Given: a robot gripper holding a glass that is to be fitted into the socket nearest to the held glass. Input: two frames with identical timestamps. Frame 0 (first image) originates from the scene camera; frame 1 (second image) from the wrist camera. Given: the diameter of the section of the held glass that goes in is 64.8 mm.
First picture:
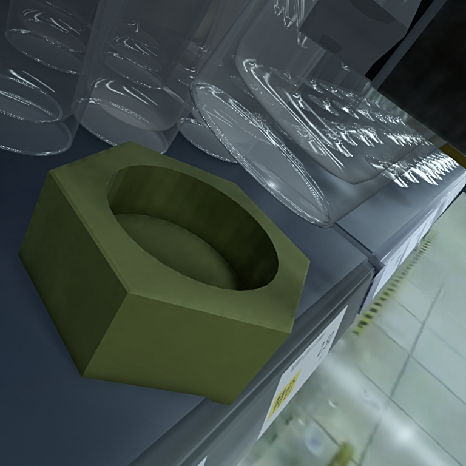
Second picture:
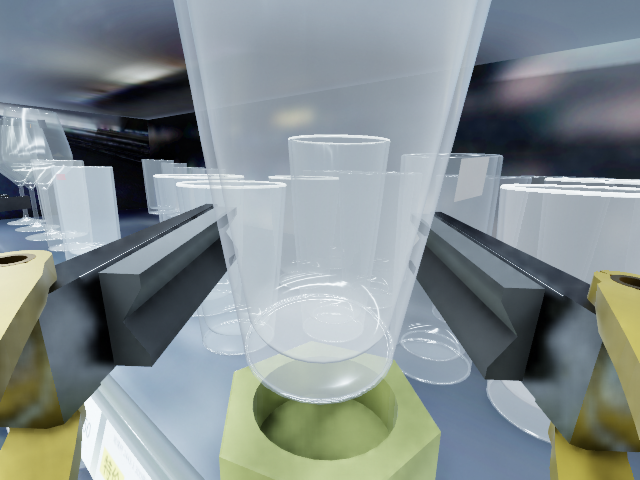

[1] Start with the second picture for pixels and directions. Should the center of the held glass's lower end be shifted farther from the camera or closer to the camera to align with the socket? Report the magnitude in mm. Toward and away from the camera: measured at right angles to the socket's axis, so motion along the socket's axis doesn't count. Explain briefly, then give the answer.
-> The second picture: lower end at (319, 340), socket at (325, 397)
The first picture: lower end at (261, 156), socket at (198, 221)
Let g be the gap along the axis, d the offset away from the second picture's camera, and s the offset to the right in the second picture
s ≈ -3.2 mm
In the second picture it looks 21.4 mm out along the axis: 0.78 g + 0.63 d + 0.01 s = 21.4
In the first picture it looks 6.6 mm across the axis (right is positive): -0.97 d - 0.23 s = 6.6
Solving: g = 32.4 mm, d = -6.0 mm
Final answer: 6.0 mm farther
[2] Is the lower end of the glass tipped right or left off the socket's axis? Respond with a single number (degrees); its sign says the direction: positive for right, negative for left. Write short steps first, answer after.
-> Lower end at (319, 340)
50 mm back along its center line: (322, 235)
If it were straight, that would be at (321, 225)
The difference has a component of 1.7 px right
At about 2.68 px/mm, that's 1.7 / 2.68 = 0.6 mm
Its tail end leans asin(0.6 / 50) = 1° that way, so its lower end points left
Final answer: -1
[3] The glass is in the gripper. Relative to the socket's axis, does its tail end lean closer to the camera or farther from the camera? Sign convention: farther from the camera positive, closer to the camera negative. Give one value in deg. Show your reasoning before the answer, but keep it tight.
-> If it were straight, the glass would be seen about 60° from end-on
It's seen about 46° from end-on
Its tail end leans 60 - 46 = 14° closer to the camera, so its lower end points farther from the camera
Final answer: -14
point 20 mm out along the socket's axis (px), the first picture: (225, 175)
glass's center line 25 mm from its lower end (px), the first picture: (321, 96)
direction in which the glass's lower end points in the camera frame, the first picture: [-0.68, 0.64, 0.36]
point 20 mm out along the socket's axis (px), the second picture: (326, 358)
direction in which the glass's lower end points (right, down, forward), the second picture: [-0.03, 0.89, 0.45]
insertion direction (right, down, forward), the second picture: [-0.02, 0.97, 0.22]
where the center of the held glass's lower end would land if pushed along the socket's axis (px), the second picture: (317, 406)
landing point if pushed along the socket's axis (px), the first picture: (213, 232)
